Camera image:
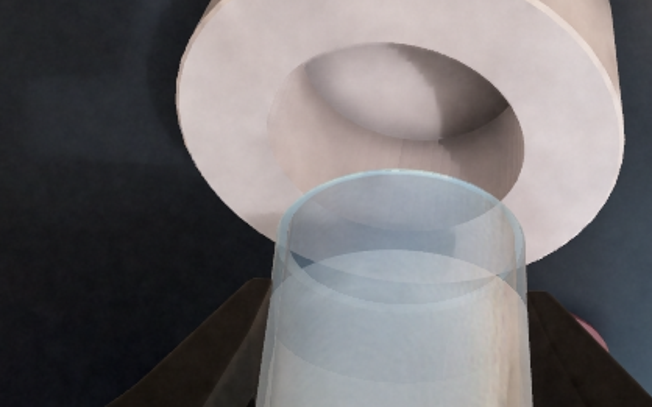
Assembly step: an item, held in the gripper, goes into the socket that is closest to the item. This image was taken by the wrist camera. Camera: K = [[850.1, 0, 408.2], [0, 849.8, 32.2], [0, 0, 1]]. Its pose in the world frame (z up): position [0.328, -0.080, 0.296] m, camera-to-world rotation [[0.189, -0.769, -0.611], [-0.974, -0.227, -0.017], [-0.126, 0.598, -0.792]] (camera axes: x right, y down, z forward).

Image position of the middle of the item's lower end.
(400, 245)

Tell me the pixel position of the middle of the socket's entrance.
(393, 145)

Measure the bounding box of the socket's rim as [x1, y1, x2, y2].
[267, 42, 524, 230]

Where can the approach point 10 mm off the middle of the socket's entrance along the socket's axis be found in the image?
(383, 195)

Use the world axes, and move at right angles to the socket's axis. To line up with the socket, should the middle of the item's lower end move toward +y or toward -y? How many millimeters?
+y, 4.0 mm

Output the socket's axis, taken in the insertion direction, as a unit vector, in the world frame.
[0.00, 0.00, -1.00]

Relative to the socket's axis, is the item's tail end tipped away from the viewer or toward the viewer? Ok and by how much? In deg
away, 5°

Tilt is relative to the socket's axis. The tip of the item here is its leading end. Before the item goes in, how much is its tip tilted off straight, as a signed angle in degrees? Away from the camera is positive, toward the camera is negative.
-5°

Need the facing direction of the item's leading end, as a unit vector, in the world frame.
[0.07, 0.12, -0.99]

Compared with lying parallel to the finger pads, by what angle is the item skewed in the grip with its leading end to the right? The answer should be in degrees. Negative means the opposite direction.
0

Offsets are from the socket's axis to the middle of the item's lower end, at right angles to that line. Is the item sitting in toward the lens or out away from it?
out

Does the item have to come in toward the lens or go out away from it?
in

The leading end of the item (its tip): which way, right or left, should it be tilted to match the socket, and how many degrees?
Right, 6°

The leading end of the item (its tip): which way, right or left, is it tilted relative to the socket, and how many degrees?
Left, 6°

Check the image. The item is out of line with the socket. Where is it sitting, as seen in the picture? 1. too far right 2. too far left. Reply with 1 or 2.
1

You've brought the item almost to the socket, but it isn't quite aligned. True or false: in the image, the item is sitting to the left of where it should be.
False
